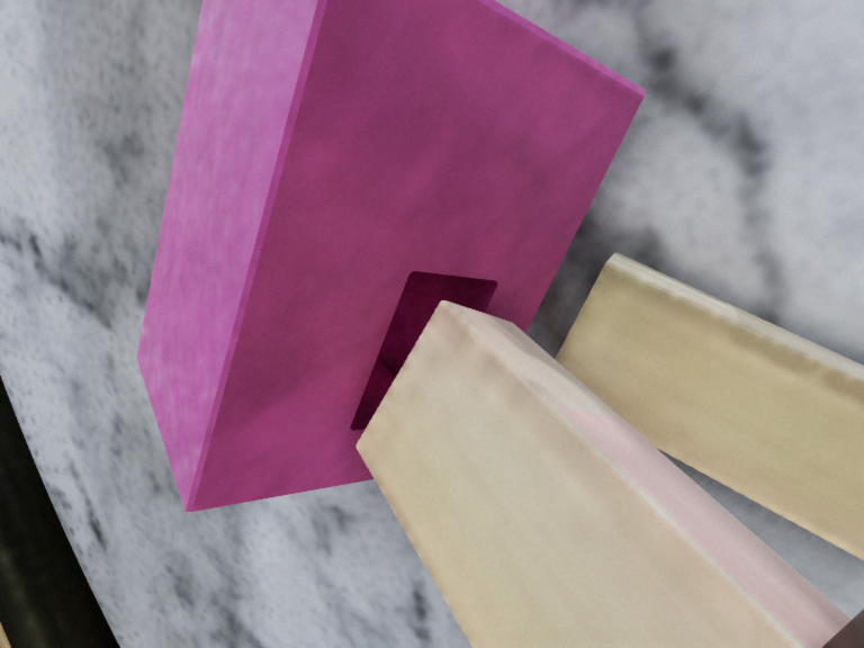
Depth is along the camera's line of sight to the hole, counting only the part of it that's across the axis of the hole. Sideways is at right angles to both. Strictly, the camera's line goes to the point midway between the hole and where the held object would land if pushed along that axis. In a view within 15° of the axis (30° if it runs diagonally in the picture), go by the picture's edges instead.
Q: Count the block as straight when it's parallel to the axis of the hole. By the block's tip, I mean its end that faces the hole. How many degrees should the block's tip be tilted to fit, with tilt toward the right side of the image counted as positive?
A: -2°
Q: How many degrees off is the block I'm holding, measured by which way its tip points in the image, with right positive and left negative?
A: 2°
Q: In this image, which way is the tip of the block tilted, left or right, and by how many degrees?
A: Right, 2 degrees
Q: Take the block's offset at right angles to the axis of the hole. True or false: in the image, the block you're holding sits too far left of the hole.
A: True
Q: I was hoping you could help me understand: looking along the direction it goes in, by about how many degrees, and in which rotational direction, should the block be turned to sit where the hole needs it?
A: 10° counterclockwise
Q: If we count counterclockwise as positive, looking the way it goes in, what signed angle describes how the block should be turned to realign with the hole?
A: 10°
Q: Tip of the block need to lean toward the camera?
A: Yes
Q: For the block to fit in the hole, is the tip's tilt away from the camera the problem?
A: Yes
